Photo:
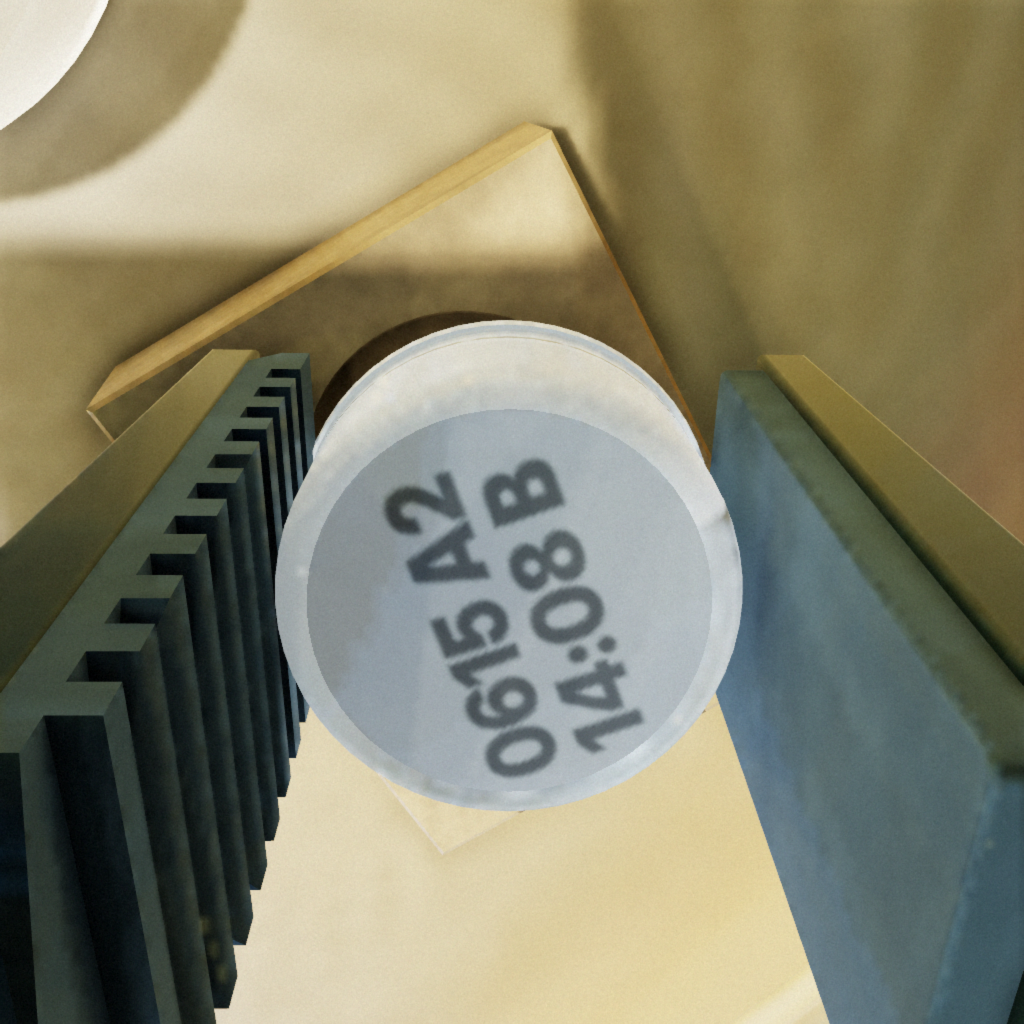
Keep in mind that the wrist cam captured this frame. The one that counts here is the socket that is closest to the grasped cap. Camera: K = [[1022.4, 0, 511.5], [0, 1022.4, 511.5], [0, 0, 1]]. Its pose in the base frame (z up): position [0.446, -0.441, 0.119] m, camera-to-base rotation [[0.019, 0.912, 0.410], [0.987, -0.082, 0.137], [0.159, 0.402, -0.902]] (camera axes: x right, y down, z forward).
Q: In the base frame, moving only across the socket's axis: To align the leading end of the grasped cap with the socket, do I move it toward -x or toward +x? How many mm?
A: +x, 6.0 mm
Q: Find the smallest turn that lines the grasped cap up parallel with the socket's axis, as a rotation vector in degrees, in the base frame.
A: [-8, 9, 0]
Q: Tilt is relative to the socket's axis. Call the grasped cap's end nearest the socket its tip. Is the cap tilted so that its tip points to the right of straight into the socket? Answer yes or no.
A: yes
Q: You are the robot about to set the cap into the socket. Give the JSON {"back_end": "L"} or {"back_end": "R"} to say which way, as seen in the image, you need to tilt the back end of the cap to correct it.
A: {"back_end": "R"}
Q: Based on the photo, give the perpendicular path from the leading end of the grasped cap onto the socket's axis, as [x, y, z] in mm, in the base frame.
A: [6.0, -0.5, 0.0]
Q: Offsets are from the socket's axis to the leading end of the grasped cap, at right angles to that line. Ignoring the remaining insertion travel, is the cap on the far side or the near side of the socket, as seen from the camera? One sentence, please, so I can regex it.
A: It is on the near side.
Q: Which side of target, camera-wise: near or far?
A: Near.
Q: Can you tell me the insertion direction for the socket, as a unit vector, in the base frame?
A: [0.00, 0.00, -1.00]
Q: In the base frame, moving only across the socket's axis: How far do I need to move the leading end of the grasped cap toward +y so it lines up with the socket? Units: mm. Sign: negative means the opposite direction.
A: -0.5
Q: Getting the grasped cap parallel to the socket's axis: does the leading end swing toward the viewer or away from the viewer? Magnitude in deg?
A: toward, 11 deg
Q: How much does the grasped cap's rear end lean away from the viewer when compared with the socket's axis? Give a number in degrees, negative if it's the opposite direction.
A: -11
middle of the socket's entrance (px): (460, 461)
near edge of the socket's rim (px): (411, 319)
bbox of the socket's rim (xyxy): [306, 311, 608, 595]
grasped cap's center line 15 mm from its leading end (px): (508, 584)
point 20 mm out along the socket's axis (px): (485, 541)
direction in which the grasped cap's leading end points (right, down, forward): [-0.02, -0.26, 0.97]
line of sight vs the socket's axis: 22 deg
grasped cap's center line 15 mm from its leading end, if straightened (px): (540, 616)
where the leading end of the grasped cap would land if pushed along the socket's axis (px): (463, 408)
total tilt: 12 deg
